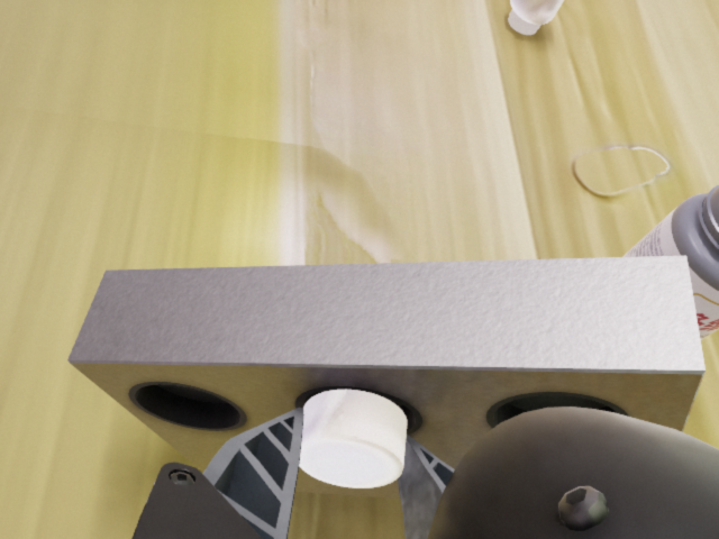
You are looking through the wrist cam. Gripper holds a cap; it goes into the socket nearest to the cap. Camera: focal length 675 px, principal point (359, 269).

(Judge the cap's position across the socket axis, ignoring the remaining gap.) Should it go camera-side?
No.
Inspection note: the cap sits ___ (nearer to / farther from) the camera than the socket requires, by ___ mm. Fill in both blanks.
Nearer to, 3.3 mm
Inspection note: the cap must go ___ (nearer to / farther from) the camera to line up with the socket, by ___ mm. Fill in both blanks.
Farther from, 3.3 mm
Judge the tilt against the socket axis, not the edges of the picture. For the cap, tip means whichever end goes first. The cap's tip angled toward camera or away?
away
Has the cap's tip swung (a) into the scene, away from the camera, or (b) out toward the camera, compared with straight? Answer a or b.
a
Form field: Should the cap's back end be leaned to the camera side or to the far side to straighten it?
The back end should be leaned 8° to the far side.
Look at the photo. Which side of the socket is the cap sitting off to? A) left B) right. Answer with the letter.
A
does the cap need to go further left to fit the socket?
no
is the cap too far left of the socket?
yes
